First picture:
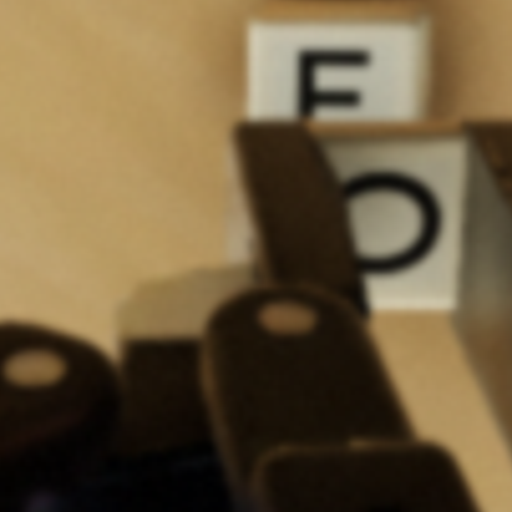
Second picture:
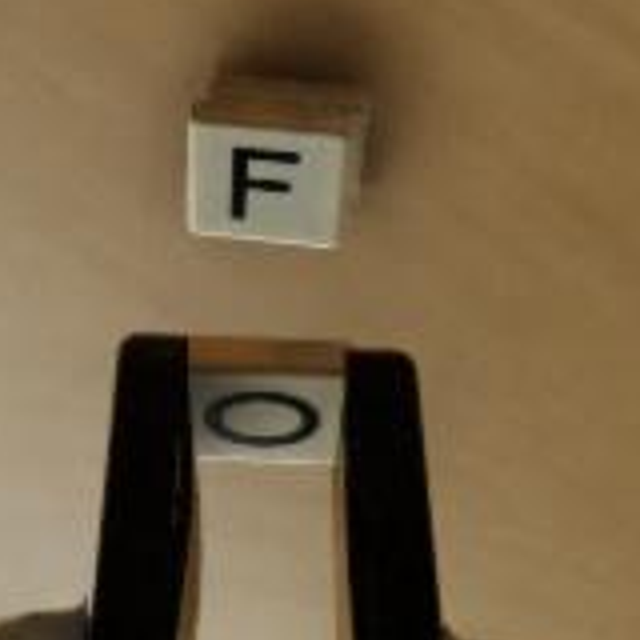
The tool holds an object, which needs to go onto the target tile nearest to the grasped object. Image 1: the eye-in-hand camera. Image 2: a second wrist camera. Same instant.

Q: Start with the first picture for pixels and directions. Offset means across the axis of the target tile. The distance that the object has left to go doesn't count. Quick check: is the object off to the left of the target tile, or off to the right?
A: It's off to the right.
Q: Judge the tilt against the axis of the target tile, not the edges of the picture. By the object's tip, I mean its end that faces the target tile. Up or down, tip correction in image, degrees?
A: Down 9°
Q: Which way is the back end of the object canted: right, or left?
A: It's canted right.
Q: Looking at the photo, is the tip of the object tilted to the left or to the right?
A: To the left.
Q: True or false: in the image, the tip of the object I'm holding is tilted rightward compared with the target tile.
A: False
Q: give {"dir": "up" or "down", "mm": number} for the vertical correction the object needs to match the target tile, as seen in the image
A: {"dir": "up", "mm": 5.0}
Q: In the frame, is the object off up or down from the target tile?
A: down
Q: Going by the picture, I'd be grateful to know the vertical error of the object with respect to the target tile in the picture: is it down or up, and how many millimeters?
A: Down, 5.0 mm
